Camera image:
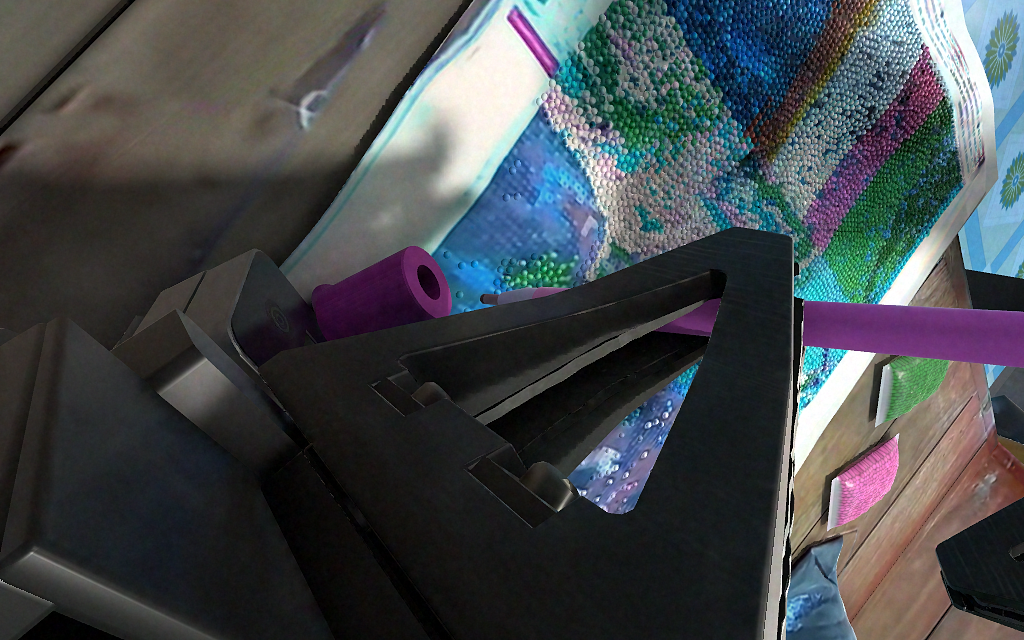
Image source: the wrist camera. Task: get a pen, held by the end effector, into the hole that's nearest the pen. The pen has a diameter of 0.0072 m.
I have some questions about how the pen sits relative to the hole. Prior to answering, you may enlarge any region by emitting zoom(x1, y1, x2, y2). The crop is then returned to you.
zoom(380, 220, 550, 390)
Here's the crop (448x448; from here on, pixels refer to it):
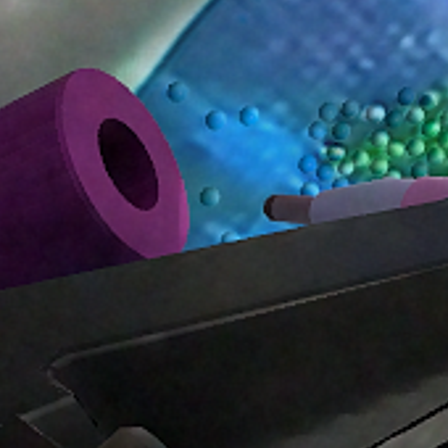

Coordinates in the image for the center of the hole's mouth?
[129, 163]

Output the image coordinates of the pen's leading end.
[270, 207]

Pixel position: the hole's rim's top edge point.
[107, 117]

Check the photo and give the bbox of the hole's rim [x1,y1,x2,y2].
[97, 117, 158, 210]

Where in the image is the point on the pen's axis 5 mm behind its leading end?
[313, 210]

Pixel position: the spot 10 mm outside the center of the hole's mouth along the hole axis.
[216, 122]

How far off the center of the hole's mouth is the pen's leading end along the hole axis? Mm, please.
12.7 mm

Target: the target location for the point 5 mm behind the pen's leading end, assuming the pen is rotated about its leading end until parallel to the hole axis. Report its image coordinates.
[317, 186]

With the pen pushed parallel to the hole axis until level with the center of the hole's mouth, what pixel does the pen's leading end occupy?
[156, 257]

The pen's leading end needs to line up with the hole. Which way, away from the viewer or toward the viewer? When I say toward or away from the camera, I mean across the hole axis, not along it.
Away

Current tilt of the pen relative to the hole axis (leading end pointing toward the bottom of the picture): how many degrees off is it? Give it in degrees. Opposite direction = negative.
-20

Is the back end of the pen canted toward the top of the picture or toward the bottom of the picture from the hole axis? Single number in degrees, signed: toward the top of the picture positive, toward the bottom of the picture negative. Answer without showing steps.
-20

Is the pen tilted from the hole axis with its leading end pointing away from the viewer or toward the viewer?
Away

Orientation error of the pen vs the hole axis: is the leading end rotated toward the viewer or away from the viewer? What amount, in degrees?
Away, 22 degrees

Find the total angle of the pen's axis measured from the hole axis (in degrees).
30 degrees
